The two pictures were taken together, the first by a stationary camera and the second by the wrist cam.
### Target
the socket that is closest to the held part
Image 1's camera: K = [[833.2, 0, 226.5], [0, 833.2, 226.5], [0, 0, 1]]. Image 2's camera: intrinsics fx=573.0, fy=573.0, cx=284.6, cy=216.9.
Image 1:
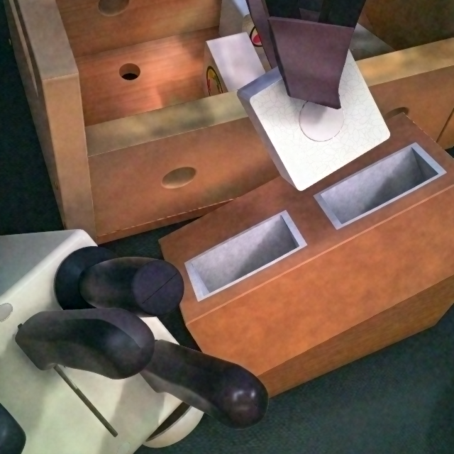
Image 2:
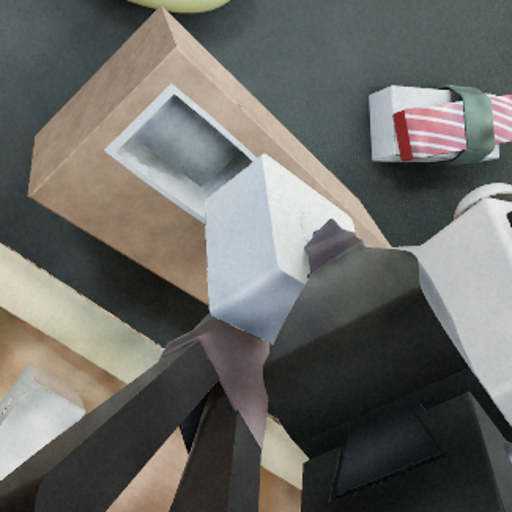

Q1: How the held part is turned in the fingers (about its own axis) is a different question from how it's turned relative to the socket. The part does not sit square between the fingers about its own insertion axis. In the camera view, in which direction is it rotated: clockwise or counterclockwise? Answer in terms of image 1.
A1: Counterclockwise

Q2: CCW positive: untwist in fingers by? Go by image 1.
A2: -9°

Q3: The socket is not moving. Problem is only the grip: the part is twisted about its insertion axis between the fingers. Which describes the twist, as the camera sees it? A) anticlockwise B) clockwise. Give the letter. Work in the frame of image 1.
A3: A

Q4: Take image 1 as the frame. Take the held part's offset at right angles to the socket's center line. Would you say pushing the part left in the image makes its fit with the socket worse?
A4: Yes

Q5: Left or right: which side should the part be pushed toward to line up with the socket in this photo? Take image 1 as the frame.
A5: right

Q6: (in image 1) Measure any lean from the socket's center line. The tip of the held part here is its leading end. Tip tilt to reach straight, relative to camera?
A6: 13° away from the camera.

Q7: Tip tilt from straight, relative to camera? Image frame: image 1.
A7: 13° toward the camera.

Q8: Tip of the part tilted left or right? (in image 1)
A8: Right

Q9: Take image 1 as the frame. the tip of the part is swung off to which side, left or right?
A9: right

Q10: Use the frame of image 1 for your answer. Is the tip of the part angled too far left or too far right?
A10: Too far right

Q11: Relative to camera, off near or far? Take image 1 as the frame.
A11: Near

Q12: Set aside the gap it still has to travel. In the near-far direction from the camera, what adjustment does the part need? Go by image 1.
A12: Move it farther from the camera.

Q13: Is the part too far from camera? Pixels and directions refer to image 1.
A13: No

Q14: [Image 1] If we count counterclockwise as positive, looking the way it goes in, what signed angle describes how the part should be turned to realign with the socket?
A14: -4°

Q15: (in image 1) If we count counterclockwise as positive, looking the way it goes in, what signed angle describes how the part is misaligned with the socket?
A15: 4°
